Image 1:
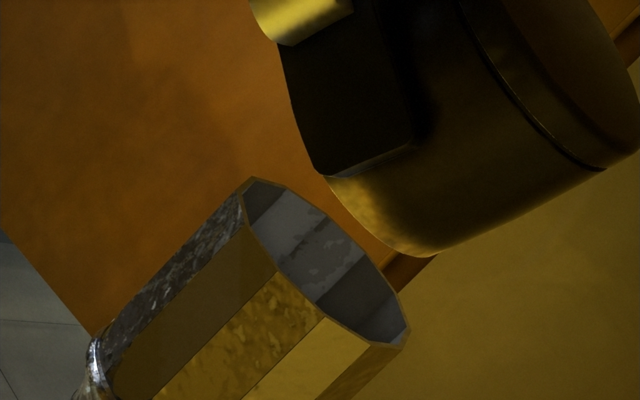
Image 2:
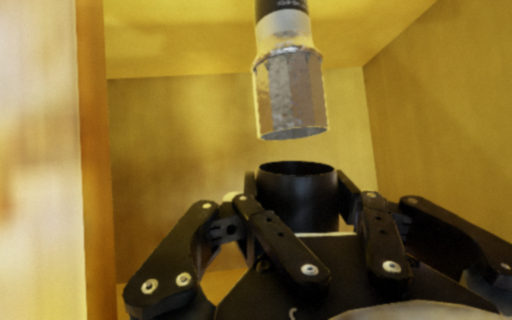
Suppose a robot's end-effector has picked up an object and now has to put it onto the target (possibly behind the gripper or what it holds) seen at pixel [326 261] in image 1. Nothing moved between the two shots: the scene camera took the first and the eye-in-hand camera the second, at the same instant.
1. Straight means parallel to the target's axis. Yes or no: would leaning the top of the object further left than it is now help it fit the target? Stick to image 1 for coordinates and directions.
yes

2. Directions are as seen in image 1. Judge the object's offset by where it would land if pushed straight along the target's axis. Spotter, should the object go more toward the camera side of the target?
Yes

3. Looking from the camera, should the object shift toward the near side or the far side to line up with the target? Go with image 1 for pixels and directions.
Near side

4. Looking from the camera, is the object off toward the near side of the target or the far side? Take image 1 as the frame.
Far side

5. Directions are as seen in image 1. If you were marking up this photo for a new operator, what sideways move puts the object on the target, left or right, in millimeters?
Right, 10 mm

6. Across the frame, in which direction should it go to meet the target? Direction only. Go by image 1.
right

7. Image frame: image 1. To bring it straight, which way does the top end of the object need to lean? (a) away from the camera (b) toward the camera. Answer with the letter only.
a

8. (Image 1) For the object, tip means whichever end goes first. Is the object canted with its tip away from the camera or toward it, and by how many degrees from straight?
Tip away from the camera, 9°
